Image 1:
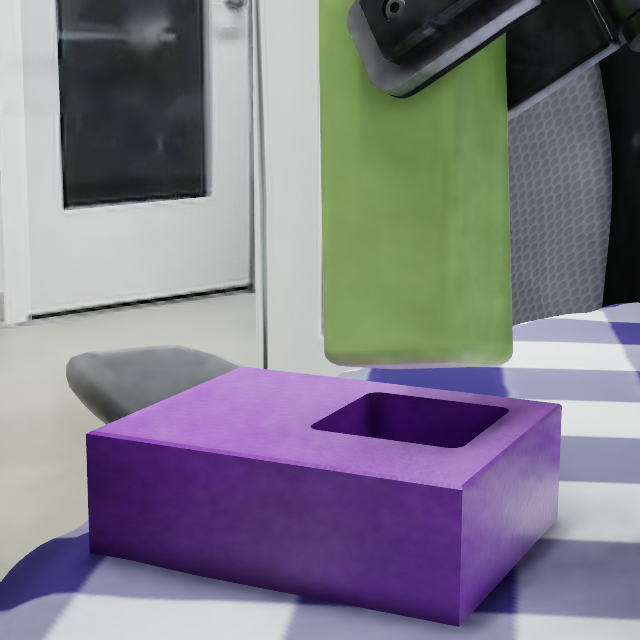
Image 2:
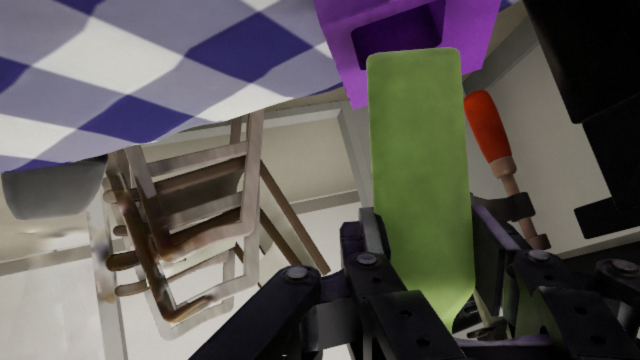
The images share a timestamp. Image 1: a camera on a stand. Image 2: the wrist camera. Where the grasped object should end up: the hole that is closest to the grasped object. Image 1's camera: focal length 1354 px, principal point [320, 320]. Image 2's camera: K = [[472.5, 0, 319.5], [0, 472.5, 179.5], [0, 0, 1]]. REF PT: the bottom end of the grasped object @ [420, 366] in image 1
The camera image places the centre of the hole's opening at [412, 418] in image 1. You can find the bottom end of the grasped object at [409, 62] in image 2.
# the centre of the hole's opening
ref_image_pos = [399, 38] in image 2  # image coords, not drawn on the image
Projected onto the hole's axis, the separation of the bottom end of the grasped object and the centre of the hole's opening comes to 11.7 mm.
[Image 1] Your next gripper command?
Tilt the grasped object's back end 2° right and 15° towards the camera, pivoting on its leading end. Roll it 4° counterclockwise, as seen from its back end. Move the grasped object 1.6 mm left and 1.1 mm away from the camera. Then push it straight in.

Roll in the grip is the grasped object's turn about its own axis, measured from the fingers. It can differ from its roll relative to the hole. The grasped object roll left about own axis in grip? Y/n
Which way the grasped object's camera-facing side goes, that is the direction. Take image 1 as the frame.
no
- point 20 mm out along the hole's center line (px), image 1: [413, 326]
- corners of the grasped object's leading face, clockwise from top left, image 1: [322, 366], [456, 361], [514, 365], [389, 370]
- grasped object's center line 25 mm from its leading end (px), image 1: [418, 248]
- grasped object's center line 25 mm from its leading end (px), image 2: [413, 128]
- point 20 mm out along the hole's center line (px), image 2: [414, 84]
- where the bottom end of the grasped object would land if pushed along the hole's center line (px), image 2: [400, 35]
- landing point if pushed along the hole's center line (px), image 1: [419, 419]
